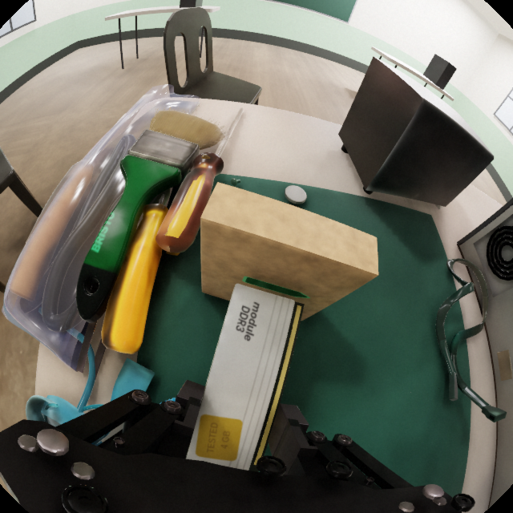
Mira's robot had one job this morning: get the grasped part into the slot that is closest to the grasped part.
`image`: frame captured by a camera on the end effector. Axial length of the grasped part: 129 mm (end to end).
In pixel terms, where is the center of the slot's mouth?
[277, 288]
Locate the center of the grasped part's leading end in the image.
[270, 294]
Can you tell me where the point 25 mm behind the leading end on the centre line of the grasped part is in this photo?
[255, 352]
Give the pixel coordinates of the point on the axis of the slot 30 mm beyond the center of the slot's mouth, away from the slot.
[264, 349]
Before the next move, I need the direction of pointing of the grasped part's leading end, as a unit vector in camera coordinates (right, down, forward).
[0.25, -0.89, 0.37]
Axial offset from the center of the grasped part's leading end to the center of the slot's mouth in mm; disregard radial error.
8.6 mm
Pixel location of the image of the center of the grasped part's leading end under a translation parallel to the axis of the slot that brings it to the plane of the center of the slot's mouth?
[274, 276]
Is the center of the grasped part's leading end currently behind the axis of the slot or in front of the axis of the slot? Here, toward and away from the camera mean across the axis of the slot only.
In front
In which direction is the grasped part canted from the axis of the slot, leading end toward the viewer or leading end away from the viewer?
Toward
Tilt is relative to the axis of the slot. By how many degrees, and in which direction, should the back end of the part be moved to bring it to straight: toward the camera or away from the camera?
7°, toward the camera
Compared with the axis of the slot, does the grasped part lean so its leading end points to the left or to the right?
Right
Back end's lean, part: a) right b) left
b
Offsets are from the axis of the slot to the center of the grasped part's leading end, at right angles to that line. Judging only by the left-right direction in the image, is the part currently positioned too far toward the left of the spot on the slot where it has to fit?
Yes
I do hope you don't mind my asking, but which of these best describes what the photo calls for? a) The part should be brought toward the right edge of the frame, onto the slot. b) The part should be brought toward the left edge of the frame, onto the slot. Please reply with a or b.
a
